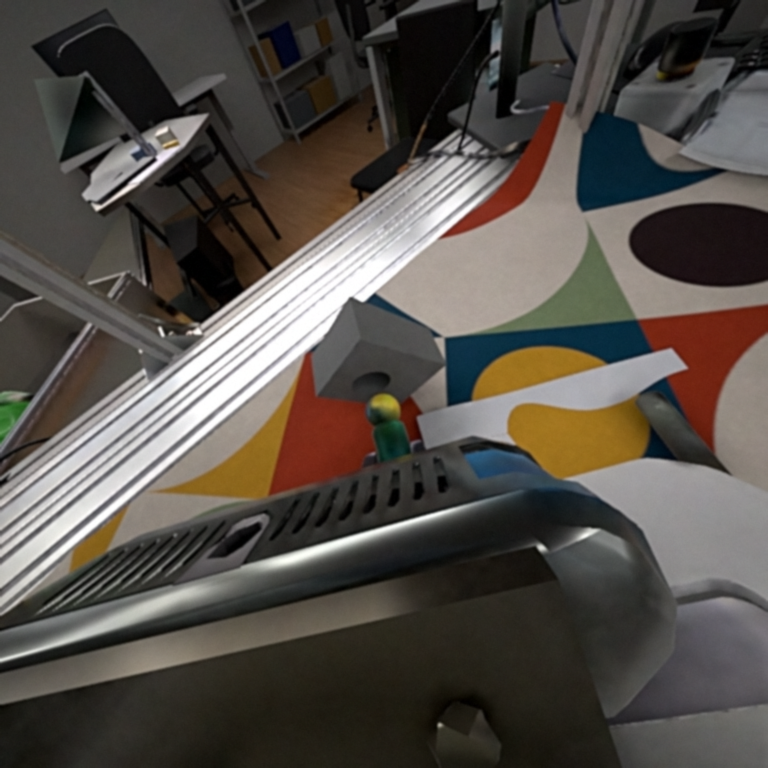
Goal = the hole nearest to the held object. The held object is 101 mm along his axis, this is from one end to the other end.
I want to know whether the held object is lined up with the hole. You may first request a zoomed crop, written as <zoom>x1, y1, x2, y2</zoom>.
<zoom>320, 370, 460, 510</zoom>
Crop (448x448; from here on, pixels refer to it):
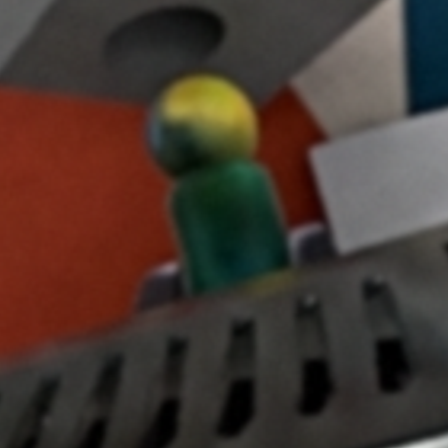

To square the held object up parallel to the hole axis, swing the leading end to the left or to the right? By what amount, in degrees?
Right, 1°

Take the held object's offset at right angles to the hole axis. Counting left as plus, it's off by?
-2.7 mm

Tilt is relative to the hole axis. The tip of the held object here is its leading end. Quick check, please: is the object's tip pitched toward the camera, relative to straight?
Yes
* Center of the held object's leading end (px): (185, 81)
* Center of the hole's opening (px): (163, 44)
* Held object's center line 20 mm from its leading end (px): (209, 161)
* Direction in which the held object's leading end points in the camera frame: [-0.28, -0.91, 0.31]
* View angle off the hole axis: 57°
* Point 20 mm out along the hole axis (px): (182, 114)
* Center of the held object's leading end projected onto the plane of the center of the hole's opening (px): (174, 42)
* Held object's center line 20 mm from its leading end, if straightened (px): (206, 155)
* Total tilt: 14°
